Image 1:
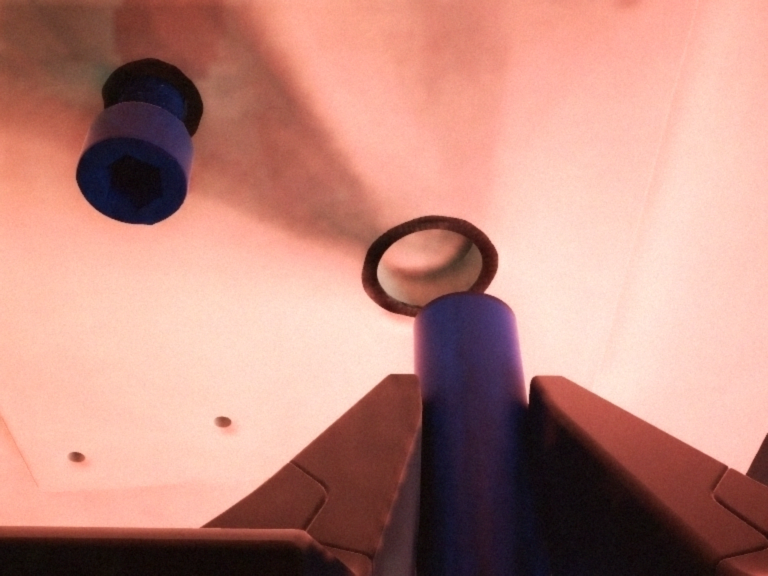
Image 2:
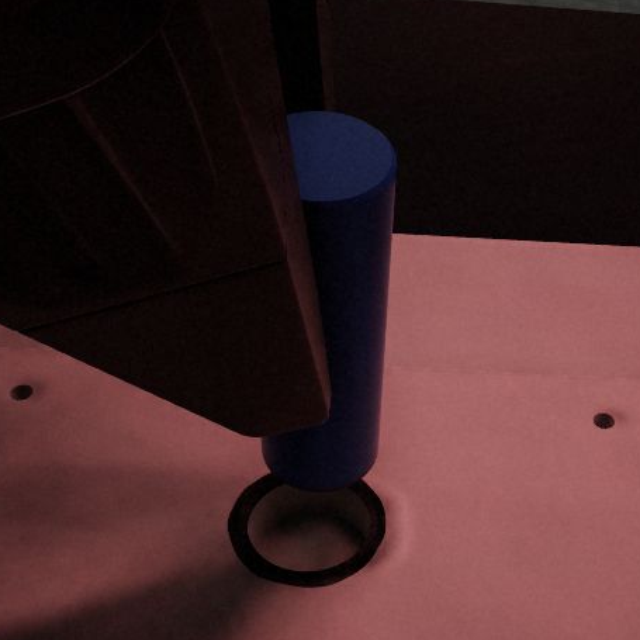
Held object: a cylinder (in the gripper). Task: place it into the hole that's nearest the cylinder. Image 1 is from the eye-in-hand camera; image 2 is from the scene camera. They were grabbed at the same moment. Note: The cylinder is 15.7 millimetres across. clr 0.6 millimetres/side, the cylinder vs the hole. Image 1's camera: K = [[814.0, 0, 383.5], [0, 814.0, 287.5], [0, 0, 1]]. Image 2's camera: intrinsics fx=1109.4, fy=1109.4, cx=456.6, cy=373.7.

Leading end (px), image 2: (320, 446)
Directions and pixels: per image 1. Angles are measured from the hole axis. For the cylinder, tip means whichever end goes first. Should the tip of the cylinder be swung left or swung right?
It should be swung left.
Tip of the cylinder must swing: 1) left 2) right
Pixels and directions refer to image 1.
1
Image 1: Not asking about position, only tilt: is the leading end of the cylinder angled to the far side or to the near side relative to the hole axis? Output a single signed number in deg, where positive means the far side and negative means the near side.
-1
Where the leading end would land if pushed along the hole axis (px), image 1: (454, 275)
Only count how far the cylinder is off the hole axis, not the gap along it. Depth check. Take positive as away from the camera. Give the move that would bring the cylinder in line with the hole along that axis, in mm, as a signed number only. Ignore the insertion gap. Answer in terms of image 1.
-2
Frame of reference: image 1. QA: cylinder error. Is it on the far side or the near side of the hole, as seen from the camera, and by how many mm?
Far side, 2 mm
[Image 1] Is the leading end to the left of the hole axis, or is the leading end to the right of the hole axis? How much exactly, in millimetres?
Right, 4 mm
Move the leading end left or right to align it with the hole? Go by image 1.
Left
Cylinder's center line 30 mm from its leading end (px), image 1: (477, 500)
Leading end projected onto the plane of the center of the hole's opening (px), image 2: (322, 500)
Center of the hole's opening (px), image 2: (309, 521)
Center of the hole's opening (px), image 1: (430, 270)
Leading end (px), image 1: (464, 325)
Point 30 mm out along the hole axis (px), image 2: (301, 364)
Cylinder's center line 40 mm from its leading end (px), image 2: (320, 223)
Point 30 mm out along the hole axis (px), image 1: (457, 419)
